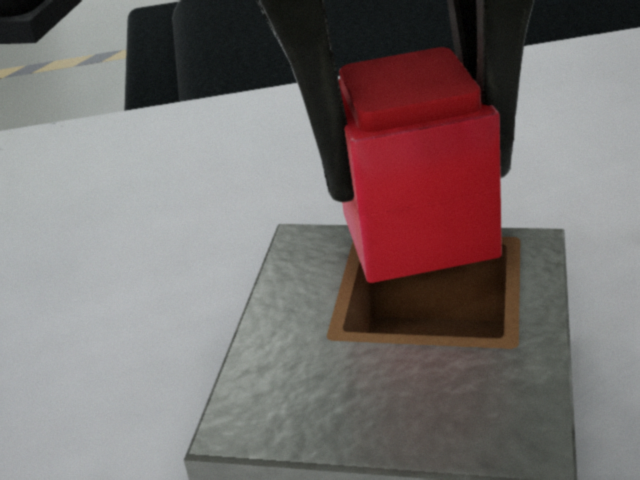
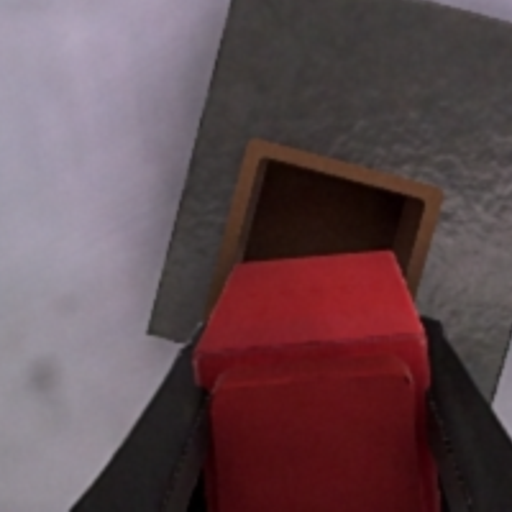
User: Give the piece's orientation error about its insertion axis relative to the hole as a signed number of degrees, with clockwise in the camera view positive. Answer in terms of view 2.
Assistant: -19.8°
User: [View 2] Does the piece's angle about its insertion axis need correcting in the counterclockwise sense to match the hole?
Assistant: No.
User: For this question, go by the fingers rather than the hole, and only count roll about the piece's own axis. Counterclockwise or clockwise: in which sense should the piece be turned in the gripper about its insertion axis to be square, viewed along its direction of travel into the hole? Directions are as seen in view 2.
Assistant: Clockwise
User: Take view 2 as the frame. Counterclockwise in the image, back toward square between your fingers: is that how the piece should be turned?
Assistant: No
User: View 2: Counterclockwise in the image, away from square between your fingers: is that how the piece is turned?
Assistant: Yes
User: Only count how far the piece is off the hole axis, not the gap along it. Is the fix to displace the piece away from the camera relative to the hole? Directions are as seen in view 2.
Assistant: No
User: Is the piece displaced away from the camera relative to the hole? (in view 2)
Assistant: Yes
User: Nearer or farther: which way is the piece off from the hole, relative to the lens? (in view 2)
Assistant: Farther
